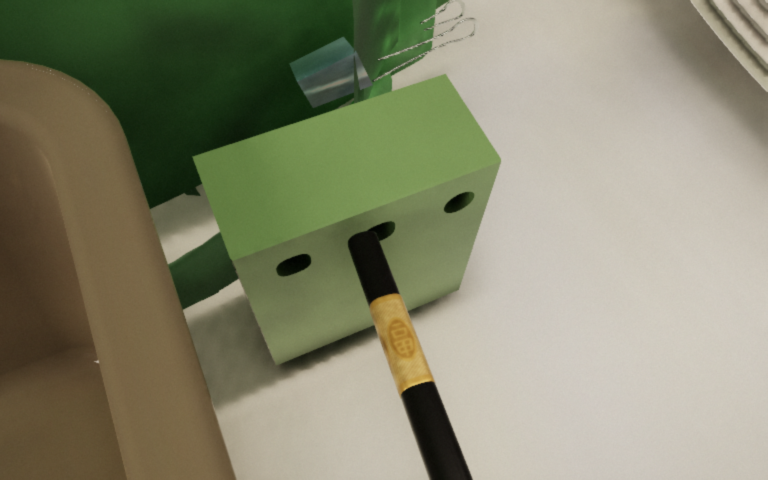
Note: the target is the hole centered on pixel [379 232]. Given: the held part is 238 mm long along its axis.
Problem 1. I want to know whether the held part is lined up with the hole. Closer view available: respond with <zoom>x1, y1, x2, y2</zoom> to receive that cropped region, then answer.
<zoom>270, 150, 470, 350</zoom>
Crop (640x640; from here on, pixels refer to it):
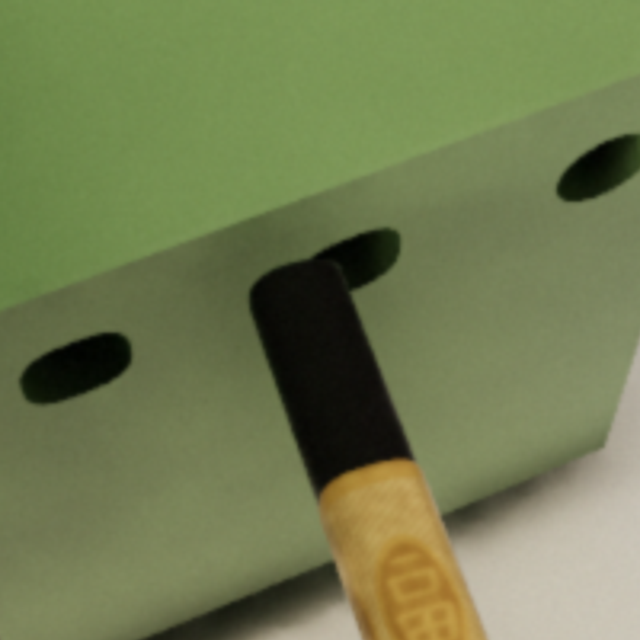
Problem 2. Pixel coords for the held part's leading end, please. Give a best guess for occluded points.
(293,284)
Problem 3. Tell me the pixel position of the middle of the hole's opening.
(349,265)
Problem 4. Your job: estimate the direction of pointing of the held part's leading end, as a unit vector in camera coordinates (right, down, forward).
[-0.31, -0.77, 0.56]
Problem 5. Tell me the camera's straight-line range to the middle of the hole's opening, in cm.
14.8 cm
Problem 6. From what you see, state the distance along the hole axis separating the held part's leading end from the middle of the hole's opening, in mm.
4.1 mm
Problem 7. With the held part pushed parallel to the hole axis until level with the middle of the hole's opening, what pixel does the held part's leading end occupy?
(269,237)
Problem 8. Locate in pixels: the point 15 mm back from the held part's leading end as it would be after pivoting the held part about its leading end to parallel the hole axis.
(383,468)
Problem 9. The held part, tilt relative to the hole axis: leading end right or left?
right
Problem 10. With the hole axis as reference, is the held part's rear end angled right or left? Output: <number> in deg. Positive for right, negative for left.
-5
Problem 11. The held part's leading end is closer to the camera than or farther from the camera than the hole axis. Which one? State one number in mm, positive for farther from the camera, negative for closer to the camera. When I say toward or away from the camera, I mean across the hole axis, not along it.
-9.8
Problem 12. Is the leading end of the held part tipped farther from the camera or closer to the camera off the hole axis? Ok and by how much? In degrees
farther, 9°
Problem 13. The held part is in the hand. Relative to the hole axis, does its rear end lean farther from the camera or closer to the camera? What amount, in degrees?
closer, 9°
